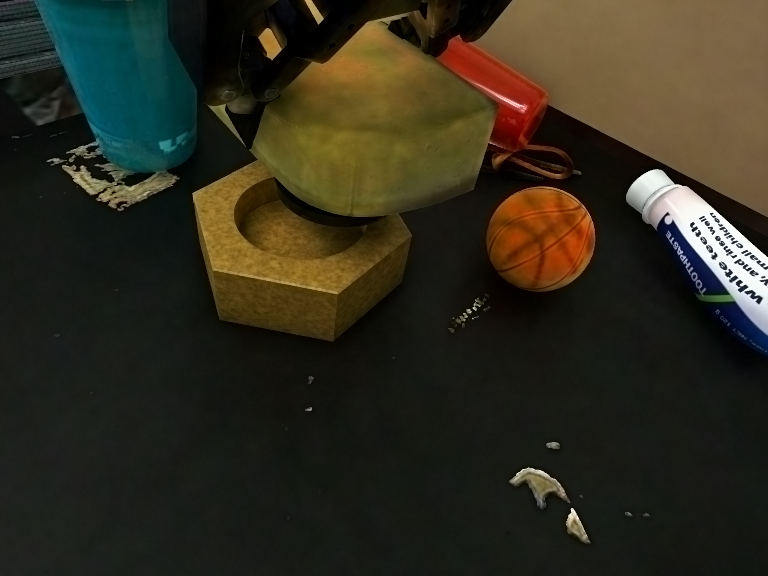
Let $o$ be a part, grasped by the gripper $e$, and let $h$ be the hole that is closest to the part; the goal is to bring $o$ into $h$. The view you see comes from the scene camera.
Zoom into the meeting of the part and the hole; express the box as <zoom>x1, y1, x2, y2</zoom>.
<zoom>190, 0, 510, 320</zoom>
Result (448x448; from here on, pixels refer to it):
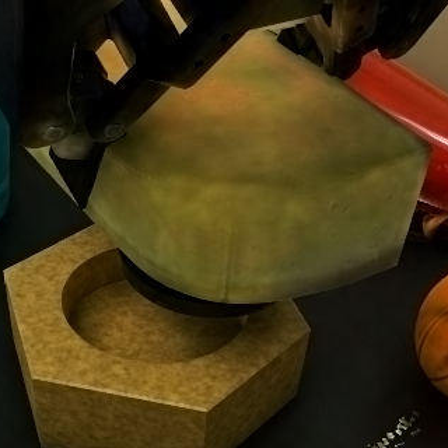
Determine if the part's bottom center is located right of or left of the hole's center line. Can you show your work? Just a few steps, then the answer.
Bottom at (209, 258), hole at (156, 298)
Gap along the axis ≈ 13.1 mm
Pushed straight in, it lands at (207, 285)
Its miss has a component of 49.4 px right
Scale that way ≈ 2.57 px/mm
Offset = 49.4 / 2.57 = 19.2 mm
Final answer: right
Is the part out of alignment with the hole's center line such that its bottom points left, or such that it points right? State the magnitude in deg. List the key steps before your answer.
Bottom at (209, 258)
50 mm back along its center line: (217, 140)
If it were straight, that would be at (219, 138)
The difference has a component of 1.6 px left
At about 2.96 px/mm, that's 1.6 / 2.96 = 0.5 mm
Its top leans asin(0.5 / 50) = 1° that way, so its bottom points right
Final answer: 1° right
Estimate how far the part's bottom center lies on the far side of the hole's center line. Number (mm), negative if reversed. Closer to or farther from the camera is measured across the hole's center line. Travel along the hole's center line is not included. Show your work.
Bottom at (209, 258), hole at (156, 298)
Gap along the axis ≈ 13.1 mm
Pushed straight in, it lands at (207, 285)
Its miss has a component of 16.9 px away from the camera
Scale that way ≈ 1.62 px/mm
Offset = 16.9 / 1.62 = 10.4 mm
Final answer: 10.4
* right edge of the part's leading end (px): (297, 264)
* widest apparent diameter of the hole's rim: 187 px
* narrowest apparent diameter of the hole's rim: 119 px
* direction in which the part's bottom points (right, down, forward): [-0.12, 0.67, 0.74]
